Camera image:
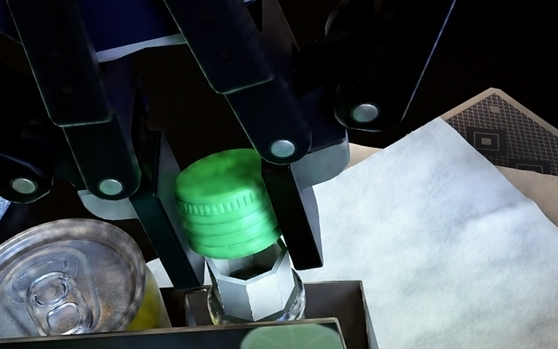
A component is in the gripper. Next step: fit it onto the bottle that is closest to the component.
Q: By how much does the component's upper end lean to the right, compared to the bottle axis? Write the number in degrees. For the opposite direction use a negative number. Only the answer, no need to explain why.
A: -3

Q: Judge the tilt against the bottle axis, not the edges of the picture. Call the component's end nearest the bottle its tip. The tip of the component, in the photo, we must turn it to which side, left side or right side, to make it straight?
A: left

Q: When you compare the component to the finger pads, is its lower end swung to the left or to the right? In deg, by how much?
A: 0°

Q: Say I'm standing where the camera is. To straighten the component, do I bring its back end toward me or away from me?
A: Toward

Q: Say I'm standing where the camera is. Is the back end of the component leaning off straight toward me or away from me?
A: Away
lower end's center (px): [240, 233]
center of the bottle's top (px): [245, 253]
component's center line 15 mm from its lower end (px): [224, 179]
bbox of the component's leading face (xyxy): [189, 205, 291, 263]
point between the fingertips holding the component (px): [248, 245]
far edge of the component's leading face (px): [235, 208]
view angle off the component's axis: 61°
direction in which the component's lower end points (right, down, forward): [0.25, 0.88, 0.41]
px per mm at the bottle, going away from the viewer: 3.0
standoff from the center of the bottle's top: 7.6 mm
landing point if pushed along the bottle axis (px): [245, 253]
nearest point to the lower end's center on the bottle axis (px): [241, 232]
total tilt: 17°
